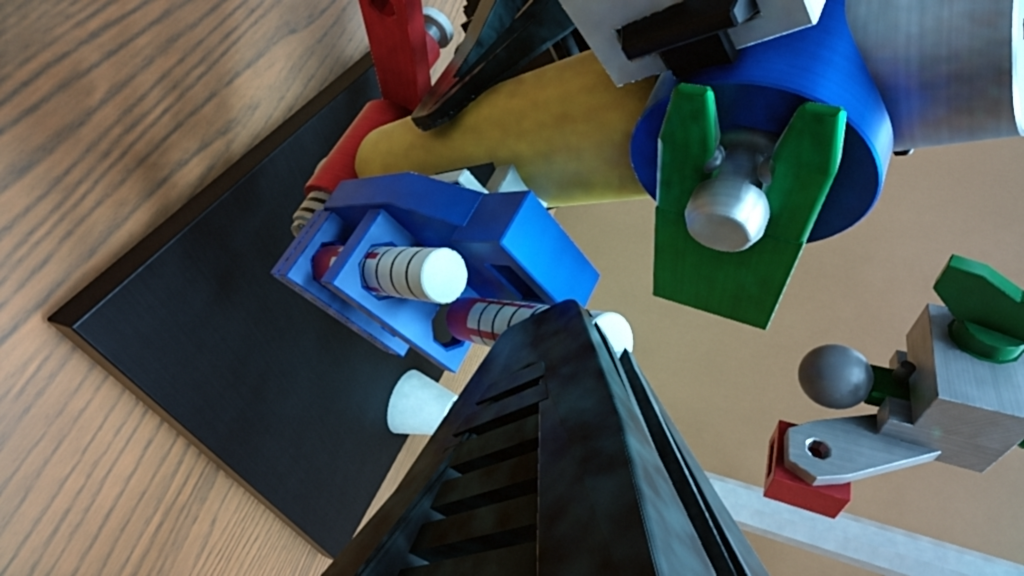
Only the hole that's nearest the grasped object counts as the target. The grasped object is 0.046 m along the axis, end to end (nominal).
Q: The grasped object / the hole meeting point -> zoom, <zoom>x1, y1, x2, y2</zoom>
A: <zoom>390, 240, 540, 390</zoom>
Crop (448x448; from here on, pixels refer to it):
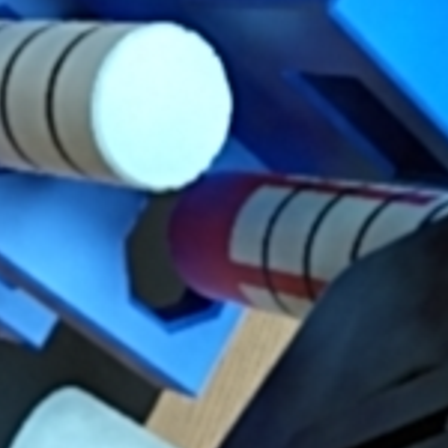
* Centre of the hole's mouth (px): (185, 253)
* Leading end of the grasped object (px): (208, 230)
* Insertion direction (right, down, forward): [-0.68, -0.07, 0.73]
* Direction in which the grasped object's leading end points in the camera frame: [-0.53, -0.04, 0.84]
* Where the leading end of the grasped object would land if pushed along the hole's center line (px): (192, 227)

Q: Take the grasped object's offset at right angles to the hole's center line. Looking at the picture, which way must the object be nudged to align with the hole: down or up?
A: Down

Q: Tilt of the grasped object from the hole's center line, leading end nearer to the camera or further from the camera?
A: Further

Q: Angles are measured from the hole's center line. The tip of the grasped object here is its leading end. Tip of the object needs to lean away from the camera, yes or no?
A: No
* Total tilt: 11.0°
